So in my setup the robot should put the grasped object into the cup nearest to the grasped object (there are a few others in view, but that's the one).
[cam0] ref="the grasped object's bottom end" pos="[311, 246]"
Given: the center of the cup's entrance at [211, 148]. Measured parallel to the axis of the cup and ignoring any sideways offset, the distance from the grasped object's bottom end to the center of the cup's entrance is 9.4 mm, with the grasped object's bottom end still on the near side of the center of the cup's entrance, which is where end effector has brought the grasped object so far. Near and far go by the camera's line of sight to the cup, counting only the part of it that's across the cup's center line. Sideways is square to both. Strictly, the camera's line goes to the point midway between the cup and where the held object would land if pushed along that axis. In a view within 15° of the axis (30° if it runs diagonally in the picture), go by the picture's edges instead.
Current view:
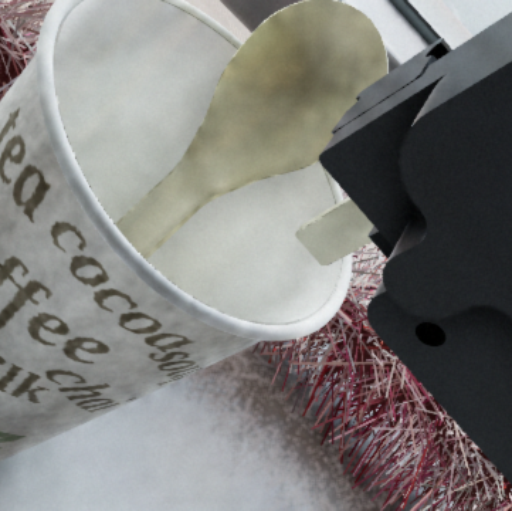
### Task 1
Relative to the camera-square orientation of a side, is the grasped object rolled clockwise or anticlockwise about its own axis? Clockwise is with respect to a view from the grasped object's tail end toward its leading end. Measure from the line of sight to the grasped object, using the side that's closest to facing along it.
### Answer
Anticlockwise

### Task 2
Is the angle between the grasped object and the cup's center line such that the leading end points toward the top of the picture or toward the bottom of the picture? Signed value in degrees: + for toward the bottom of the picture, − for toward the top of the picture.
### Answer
-3

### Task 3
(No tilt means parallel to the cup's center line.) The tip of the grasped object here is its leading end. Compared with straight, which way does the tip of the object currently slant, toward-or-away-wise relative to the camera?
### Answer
Away from the camera

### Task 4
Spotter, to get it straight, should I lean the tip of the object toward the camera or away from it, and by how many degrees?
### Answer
Toward the camera, 11°
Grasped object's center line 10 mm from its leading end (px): [344, 228]
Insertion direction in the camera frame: [-0.70, 0.48, 0.53]
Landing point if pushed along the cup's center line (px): [279, 268]
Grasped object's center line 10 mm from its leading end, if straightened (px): [347, 222]
